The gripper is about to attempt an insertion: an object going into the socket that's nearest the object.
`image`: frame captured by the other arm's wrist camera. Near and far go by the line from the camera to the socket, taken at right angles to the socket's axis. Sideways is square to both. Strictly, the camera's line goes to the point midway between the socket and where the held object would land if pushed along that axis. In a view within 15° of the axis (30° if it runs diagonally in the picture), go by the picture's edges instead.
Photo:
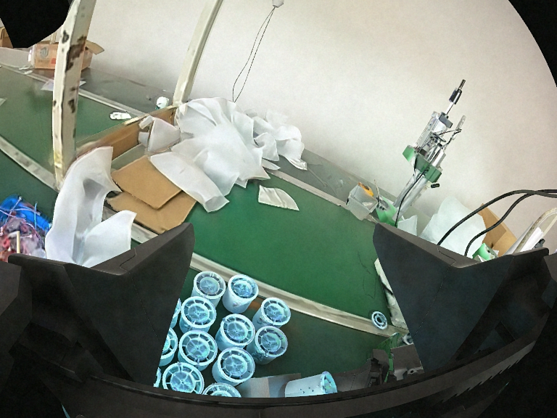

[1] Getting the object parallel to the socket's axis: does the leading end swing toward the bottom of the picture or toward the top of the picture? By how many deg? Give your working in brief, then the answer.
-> Leading end at [294, 397]
50 mm back along its center line: [327, 390]
If it were straight, that would be at [326, 395]
The difference has a component of 4.6 px toward the top of the picture
At about 0.7 px/mm, that's 4.6 / 0.7 = 6.6 mm
Its tail end leans asin(6.6 / 50) = 8° that way, so its leading end points toward the bottom of the picture
=> up, 8°

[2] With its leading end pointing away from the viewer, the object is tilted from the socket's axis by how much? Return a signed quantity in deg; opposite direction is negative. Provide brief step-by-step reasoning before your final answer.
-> If it were straight, the object would be seen about 57° from end-on
It's seen about 63° from end-on
Its tail end leans 63 - 57 = 6° away from the viewer, so its leading end points toward the viewer
=> -6

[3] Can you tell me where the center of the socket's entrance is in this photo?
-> [288, 400]

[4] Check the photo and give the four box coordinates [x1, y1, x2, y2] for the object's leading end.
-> [284, 381, 302, 414]

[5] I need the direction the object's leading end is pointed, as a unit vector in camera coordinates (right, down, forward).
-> [-0.85, 0.45, 0.27]

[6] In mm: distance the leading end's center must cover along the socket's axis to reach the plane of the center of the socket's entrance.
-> 4.9 mm

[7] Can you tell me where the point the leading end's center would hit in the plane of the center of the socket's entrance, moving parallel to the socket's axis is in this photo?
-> [291, 397]

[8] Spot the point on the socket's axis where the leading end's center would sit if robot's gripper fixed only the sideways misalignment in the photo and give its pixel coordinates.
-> [291, 400]
